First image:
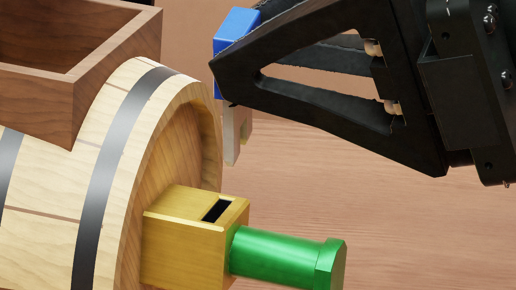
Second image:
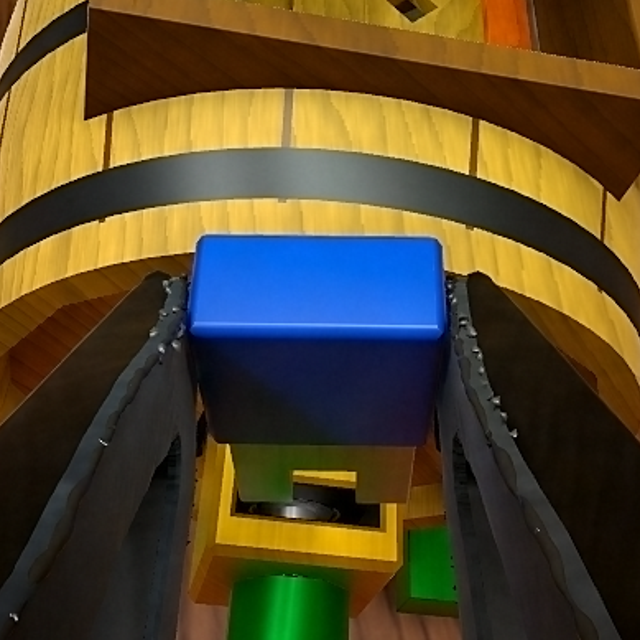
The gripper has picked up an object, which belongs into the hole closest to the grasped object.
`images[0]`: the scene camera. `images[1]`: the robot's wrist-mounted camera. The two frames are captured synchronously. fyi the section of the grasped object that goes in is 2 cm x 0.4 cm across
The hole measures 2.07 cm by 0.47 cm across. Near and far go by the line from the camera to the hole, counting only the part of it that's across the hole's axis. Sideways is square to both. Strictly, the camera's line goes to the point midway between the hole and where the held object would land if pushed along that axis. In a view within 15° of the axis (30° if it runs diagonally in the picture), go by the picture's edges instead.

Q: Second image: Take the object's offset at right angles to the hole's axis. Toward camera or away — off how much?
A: 7.0 mm toward the camera.
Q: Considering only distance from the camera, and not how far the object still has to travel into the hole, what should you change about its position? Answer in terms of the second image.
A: Move it farther from the camera
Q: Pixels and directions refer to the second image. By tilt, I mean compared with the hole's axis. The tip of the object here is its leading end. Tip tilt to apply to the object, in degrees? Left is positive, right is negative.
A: +11°
